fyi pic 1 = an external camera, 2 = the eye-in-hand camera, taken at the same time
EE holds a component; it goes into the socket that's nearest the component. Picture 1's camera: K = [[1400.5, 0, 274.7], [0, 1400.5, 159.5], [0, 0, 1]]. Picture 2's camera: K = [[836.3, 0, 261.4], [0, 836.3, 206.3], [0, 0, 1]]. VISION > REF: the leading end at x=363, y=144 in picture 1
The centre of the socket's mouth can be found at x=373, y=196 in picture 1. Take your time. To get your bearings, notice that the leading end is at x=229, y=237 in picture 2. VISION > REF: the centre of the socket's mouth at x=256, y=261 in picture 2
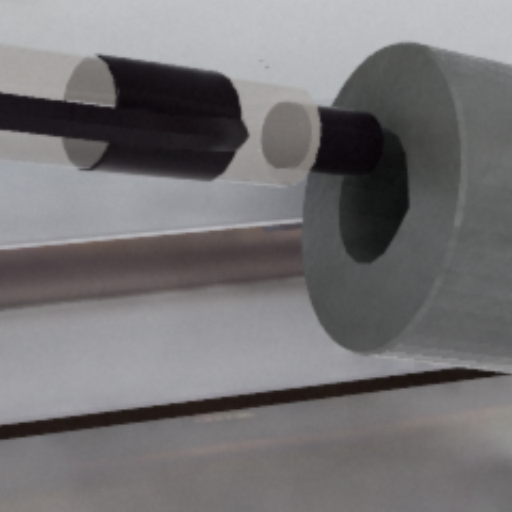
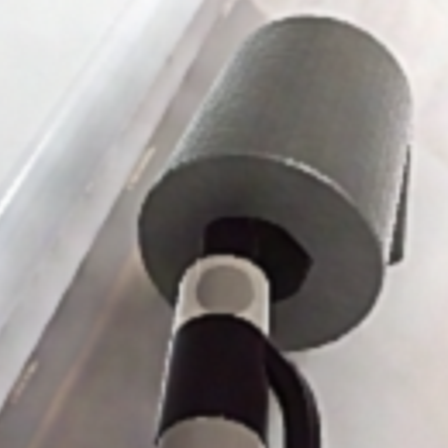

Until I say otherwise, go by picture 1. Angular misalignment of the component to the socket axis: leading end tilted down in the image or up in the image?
up
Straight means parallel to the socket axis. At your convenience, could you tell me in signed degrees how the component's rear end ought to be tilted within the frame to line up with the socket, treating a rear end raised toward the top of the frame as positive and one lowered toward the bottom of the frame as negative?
+3°
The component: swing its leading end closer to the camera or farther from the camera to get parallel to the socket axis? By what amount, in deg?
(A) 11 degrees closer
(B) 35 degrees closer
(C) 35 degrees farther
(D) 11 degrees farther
A
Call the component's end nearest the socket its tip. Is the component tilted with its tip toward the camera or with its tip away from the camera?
It's tilted 11° with its tip away from the camera.
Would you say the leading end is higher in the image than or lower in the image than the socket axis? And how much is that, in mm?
5.3 mm higher
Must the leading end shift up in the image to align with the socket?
no
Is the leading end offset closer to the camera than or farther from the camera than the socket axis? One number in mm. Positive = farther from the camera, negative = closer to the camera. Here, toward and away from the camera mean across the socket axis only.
2.0
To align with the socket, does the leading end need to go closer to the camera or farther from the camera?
closer
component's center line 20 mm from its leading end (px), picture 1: x=209, y=126
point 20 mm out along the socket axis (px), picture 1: x=203, y=166
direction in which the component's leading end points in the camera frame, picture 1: [0.81, 0.08, 0.59]
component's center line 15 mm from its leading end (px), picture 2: x=222, y=317
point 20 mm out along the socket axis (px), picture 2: x=216, y=370
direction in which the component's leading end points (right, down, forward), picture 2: [0.03, -0.59, 0.80]
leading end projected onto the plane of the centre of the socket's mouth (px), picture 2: x=232, y=231
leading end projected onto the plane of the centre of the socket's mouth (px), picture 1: x=373, y=146
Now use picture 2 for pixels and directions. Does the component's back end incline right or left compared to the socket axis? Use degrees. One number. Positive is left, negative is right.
-11
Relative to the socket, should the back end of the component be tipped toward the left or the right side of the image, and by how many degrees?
Toward the left side, 11 degrees
